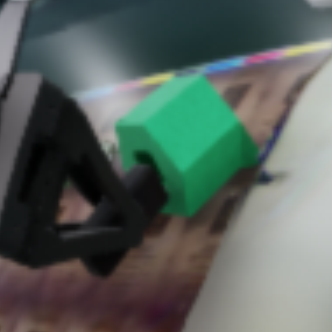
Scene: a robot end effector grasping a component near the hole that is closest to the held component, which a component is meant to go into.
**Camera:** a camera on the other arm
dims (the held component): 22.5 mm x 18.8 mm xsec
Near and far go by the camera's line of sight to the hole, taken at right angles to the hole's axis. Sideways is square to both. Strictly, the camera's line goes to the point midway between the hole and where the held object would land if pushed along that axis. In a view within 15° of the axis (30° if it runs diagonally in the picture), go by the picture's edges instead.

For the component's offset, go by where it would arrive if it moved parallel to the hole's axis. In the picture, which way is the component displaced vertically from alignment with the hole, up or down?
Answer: Down

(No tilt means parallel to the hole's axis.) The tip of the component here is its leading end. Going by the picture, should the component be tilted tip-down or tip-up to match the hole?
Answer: tip-down
